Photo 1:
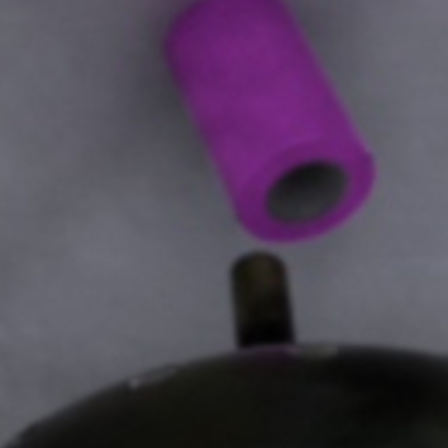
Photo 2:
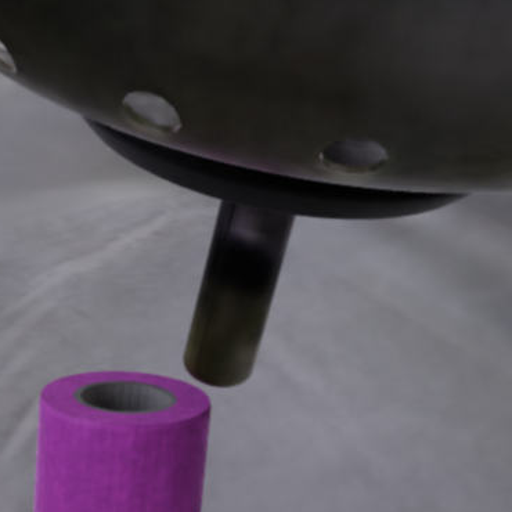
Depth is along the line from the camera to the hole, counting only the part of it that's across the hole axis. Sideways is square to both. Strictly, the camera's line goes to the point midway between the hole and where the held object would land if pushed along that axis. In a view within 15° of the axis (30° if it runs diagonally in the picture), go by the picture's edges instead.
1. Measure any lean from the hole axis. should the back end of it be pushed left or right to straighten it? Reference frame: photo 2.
left
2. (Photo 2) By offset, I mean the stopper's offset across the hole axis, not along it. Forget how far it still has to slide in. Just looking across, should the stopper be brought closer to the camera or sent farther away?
farther away
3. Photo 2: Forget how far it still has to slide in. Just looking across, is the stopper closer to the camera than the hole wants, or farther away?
closer
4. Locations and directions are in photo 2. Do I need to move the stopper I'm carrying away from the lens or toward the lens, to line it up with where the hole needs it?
I need to move it away from the lens.
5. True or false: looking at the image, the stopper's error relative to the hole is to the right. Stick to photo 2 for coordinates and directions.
True
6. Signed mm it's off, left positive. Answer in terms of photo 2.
-8.5 mm
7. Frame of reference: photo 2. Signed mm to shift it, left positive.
8.5 mm
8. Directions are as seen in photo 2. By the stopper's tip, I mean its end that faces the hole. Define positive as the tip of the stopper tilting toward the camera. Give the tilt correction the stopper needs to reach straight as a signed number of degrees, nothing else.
12
